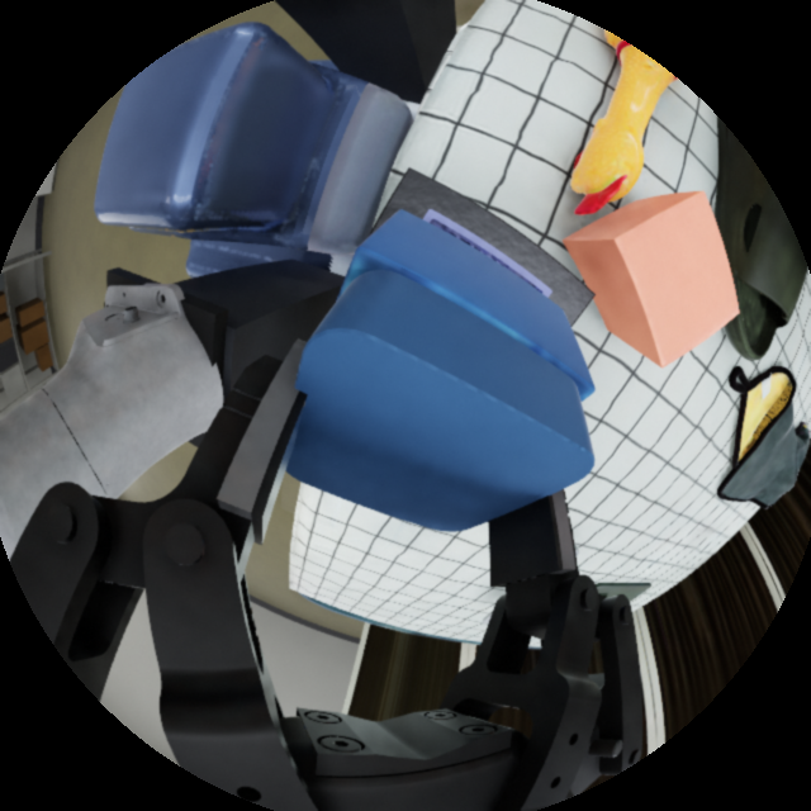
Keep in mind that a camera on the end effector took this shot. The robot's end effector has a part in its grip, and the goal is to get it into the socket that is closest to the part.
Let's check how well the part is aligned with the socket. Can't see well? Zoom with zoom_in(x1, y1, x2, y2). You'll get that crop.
zoom_in(240, 100, 660, 520)
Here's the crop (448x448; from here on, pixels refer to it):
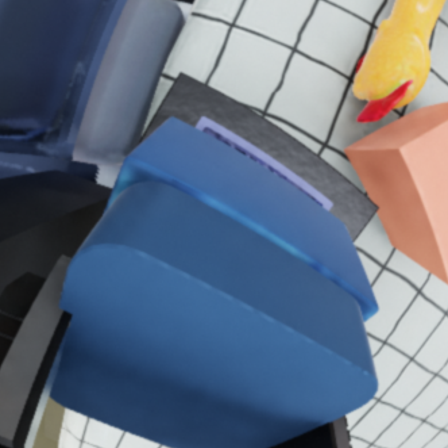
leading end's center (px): (214, 242)
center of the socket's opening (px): (229, 220)
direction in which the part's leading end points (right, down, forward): [0.18, -0.74, 0.65]
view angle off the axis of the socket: 10 degrees
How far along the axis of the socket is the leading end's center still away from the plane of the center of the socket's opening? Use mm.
Unclear when looking along the axis: probably 42 to 58 mm. A look from the side would settle it.
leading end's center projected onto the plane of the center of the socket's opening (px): (219, 218)
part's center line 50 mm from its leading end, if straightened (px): (200, 309)
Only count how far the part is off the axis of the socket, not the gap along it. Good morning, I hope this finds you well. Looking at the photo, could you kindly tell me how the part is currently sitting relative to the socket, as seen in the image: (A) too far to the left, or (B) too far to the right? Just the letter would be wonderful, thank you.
A
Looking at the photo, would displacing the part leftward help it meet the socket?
No
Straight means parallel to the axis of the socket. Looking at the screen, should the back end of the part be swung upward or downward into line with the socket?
upward
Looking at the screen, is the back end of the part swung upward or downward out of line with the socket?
downward
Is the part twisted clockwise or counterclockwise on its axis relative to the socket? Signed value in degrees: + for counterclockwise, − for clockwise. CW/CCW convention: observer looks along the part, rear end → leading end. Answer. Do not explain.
+1
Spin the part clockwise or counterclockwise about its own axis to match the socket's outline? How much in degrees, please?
clockwise, 1 degree
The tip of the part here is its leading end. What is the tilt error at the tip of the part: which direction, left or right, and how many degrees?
Right, 2°
